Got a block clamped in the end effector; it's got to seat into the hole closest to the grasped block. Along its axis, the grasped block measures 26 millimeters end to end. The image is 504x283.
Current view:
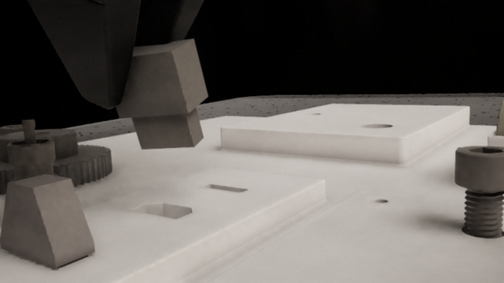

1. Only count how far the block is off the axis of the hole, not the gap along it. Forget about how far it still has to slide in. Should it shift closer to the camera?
No

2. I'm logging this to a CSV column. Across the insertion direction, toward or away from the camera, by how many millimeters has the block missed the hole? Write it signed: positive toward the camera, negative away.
4.5

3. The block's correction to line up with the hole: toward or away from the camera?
Away

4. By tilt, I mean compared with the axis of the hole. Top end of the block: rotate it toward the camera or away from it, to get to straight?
Away

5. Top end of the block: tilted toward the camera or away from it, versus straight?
Toward

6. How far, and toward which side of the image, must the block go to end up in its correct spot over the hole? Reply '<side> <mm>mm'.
left 4.3mm

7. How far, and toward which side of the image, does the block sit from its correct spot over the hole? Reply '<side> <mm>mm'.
right 4.3mm

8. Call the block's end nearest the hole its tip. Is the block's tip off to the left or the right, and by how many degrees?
The right, 12°
